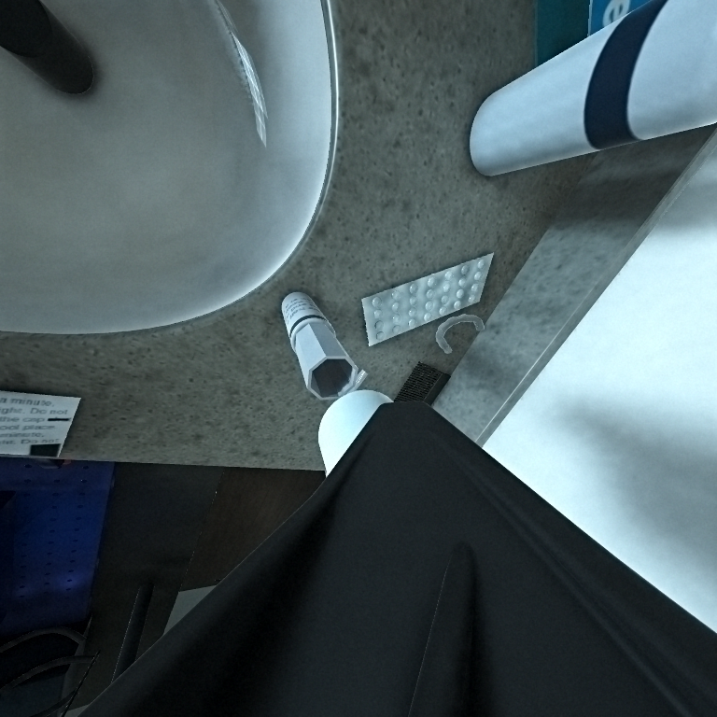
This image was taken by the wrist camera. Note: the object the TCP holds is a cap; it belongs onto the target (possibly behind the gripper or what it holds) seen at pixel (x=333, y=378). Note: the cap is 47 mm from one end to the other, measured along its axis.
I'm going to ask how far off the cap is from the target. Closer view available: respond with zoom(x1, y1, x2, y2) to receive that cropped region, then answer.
zoom(290, 330, 450, 490)
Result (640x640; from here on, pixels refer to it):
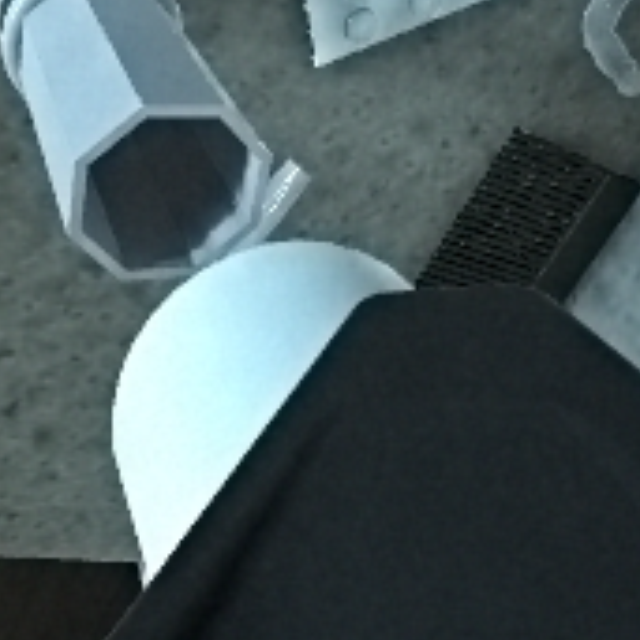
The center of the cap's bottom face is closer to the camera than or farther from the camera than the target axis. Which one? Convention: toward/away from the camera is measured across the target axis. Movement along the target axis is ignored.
Farther
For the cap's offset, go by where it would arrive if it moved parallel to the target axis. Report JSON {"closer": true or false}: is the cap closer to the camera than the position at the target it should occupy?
{"closer": false}
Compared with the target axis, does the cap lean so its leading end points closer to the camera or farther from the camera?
Farther
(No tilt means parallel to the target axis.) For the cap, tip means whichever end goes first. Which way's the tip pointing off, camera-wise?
Away from the camera.
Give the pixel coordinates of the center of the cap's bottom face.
[275, 387]
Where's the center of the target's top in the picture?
[172, 195]
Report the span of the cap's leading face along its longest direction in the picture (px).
331 px
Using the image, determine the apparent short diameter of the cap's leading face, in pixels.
272 px
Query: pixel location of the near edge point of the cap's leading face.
[207, 257]
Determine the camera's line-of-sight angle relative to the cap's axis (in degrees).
35.8°
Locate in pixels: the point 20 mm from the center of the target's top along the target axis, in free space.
[225, 301]
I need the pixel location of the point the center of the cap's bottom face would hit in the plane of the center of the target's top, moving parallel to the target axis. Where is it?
[185, 210]
